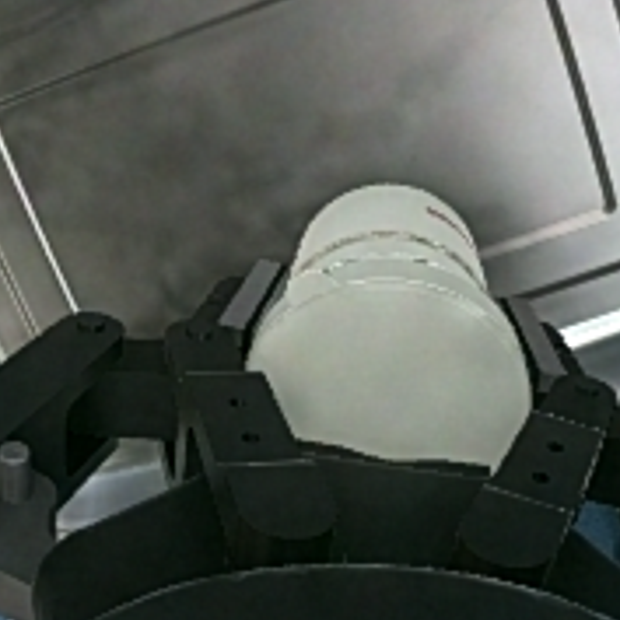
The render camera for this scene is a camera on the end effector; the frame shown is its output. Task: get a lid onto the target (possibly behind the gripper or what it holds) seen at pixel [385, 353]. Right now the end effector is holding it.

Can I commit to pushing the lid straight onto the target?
Not yet. Move the lid 0.20 cm further from the camera. Then slide it straight on.
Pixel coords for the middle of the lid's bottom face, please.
(385,386)
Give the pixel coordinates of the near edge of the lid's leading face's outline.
(388,257)
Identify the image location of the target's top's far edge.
(382,443)
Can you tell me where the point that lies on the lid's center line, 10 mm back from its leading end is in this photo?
(384,413)
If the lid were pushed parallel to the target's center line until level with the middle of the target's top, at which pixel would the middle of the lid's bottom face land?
(386,345)
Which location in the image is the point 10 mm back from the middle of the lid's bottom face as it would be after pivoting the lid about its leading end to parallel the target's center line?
(384,414)
